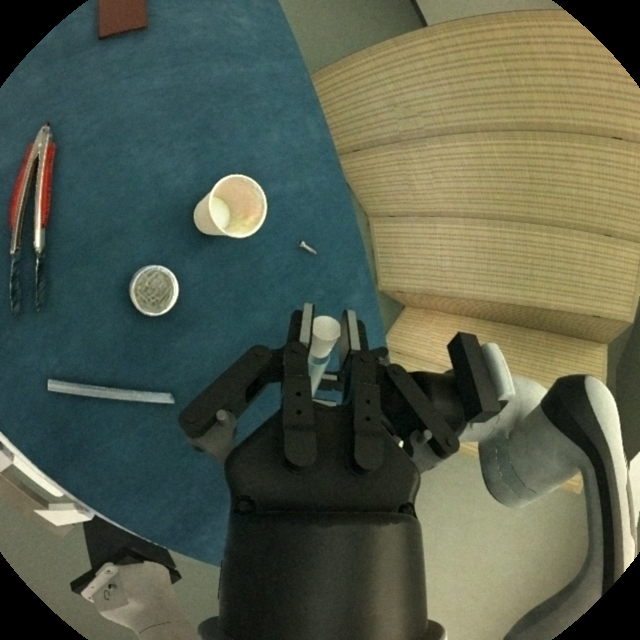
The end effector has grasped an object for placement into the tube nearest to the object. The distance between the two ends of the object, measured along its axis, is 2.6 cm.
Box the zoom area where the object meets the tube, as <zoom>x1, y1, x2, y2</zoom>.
<zoom>280, 310, 380, 410</zoom>
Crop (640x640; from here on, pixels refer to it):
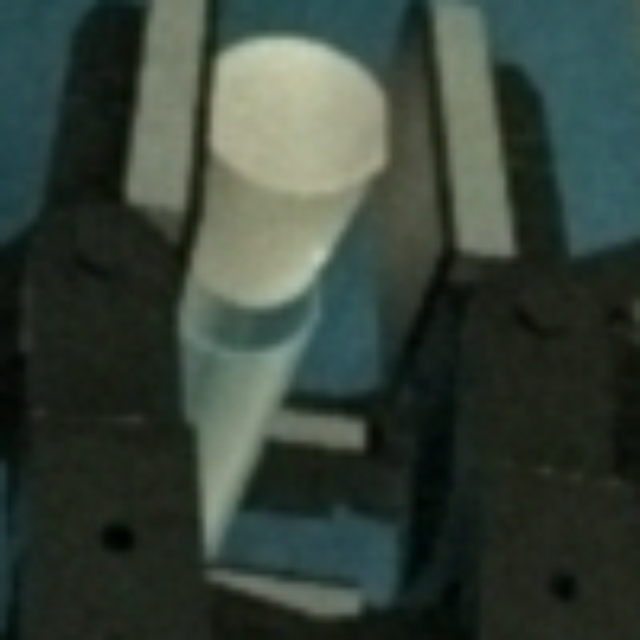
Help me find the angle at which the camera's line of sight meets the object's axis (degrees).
36°
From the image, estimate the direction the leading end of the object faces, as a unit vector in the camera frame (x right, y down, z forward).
[-0.18, 0.65, 0.74]
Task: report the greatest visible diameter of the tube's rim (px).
151 px
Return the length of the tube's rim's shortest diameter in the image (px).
120 px
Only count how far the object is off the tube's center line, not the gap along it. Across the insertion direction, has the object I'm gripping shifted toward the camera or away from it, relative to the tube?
It has shifted toward the camera.
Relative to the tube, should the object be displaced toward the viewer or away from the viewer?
Away from the viewer
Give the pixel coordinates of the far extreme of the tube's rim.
(258, 229)
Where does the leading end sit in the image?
(249, 253)
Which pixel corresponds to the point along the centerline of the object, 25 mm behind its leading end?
(293, 118)
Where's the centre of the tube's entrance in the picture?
(238, 285)
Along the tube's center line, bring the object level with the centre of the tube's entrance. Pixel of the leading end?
(224, 325)
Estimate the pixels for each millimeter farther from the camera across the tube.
6.5
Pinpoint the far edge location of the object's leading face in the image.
(267, 203)
